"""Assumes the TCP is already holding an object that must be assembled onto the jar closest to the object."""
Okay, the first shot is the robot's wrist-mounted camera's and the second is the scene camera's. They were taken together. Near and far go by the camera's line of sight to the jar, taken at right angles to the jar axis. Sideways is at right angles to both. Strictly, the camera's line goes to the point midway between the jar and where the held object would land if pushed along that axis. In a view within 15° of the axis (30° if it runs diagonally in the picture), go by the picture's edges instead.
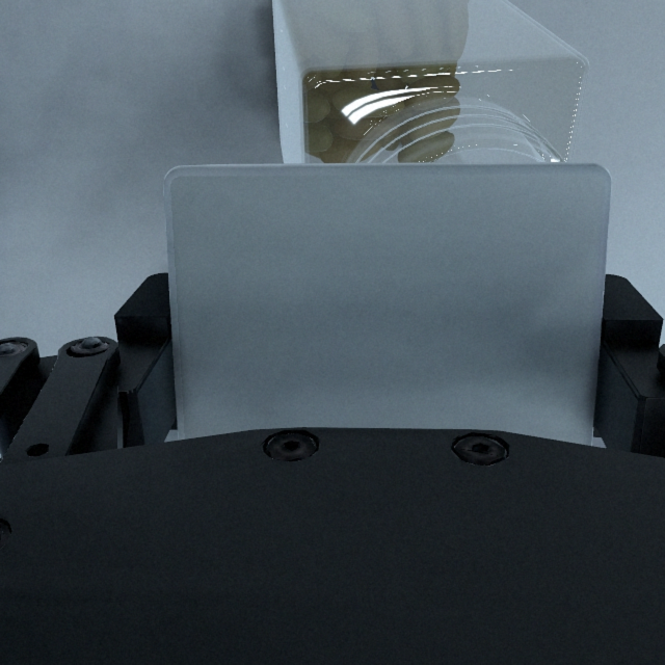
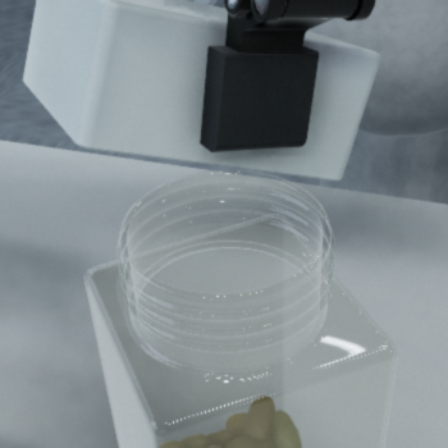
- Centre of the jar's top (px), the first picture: (468, 258)
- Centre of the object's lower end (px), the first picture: (382, 337)
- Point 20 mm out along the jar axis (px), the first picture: (501, 321)
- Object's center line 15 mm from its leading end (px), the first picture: (381, 361)
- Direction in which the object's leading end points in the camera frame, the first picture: [0.07, -0.23, 0.97]
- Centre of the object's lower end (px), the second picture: (168, 126)
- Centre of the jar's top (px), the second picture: (222, 226)
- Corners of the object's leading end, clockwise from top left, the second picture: (20, 79), (228, 112), (346, 182), (77, 148)
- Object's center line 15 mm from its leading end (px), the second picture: (184, 59)
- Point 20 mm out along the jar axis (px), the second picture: (217, 148)
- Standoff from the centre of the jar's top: 16.6 mm
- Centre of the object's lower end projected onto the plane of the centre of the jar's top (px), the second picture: (174, 187)
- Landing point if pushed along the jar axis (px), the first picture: (366, 284)

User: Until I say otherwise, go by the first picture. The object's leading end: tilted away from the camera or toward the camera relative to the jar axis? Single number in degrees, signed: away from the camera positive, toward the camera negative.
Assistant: 26

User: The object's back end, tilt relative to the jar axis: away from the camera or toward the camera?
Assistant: Toward

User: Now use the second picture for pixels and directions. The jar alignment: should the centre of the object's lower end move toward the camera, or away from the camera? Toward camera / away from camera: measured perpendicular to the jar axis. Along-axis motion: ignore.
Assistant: Toward

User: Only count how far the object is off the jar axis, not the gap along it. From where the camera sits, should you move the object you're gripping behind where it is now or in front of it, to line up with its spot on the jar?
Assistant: In front
